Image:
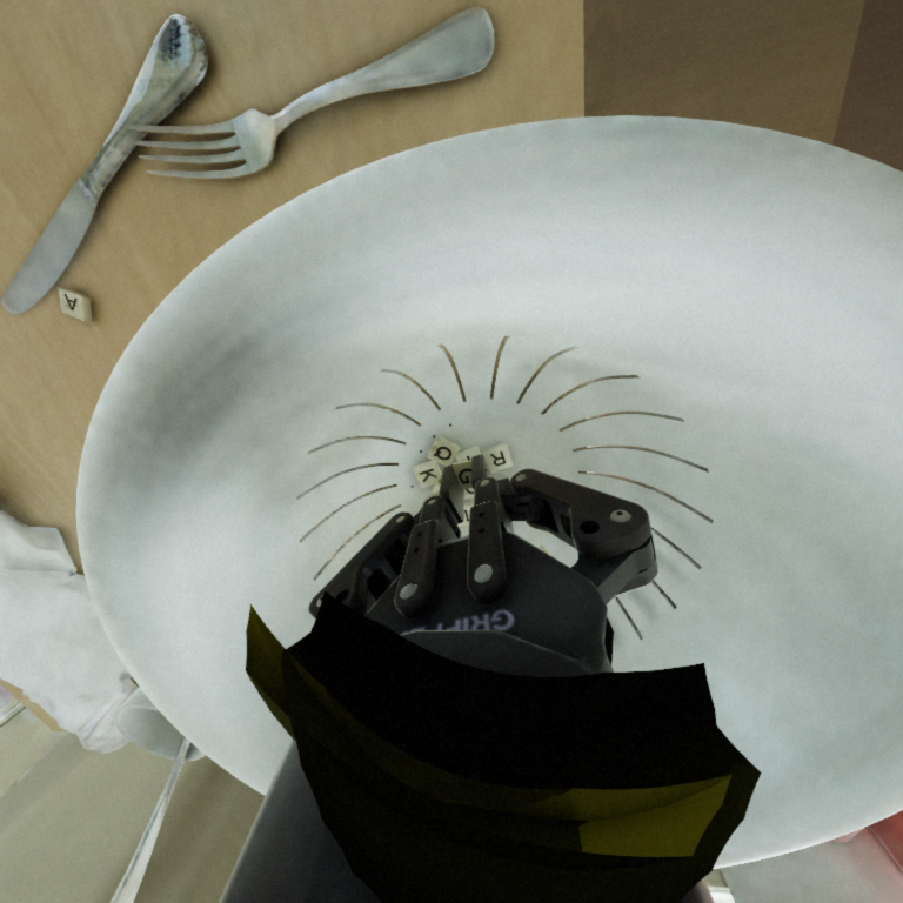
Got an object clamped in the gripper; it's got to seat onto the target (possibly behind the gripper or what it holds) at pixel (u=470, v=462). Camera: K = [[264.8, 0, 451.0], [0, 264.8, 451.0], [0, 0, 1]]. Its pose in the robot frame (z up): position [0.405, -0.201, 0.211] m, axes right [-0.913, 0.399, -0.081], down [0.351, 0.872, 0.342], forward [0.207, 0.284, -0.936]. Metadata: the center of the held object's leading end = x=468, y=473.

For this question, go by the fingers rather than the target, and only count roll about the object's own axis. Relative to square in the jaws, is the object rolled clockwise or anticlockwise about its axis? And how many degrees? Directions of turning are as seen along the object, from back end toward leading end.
Clockwise, 10°
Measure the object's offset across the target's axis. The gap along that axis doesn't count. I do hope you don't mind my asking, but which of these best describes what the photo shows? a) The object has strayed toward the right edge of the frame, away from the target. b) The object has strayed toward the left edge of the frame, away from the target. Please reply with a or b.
b
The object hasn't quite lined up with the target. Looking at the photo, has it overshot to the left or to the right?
It has overshot to the left.
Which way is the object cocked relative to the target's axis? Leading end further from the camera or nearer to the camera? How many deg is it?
Can't tell exactly from this view: somewhere between 3° further and 33° further. I'd look again from closer, or from another side.
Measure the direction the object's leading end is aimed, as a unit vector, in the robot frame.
[0.00, 0.13, -0.99]
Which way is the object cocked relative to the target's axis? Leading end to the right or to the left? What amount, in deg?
Unclear from this view: somewhere between 17° left and 13° right. I'd look again from closer, or from another side.
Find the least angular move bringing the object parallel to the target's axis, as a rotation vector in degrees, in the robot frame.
[-8, 0, 0]
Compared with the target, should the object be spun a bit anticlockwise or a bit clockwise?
anticlockwise
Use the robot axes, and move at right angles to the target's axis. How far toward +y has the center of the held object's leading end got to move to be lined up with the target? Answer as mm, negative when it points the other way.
1
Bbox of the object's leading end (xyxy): [451, 458, 484, 488]
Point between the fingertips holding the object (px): x=467, y=472
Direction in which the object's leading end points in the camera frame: [0.13, -0.22, 0.97]
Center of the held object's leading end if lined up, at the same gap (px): x=470, y=473
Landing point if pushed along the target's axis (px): x=468, y=462
